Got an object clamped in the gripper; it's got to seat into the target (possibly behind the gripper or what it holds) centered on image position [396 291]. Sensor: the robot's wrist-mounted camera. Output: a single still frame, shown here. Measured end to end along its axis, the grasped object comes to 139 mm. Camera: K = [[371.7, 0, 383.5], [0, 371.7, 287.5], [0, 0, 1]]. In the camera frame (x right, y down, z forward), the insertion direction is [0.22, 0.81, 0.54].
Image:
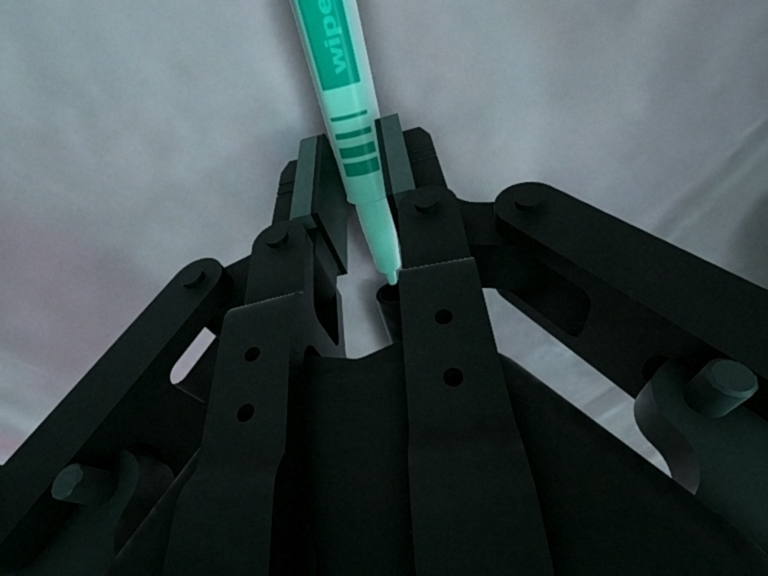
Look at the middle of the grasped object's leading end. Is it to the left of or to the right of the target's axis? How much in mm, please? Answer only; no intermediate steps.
0.3 mm left

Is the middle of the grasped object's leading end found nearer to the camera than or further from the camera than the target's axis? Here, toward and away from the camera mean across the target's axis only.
further
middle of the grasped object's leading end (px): (393, 283)
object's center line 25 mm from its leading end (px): (379, 225)
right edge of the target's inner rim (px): (411, 287)
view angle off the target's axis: 57 deg
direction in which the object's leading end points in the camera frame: [0.21, 0.81, 0.55]
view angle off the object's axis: 57 deg
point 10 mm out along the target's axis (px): (390, 269)
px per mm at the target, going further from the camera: 1.4
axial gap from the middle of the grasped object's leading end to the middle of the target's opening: 2.4 mm
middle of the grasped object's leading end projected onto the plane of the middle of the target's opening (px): (394, 288)
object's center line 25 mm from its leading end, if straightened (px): (378, 225)
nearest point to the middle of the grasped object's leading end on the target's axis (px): (394, 286)
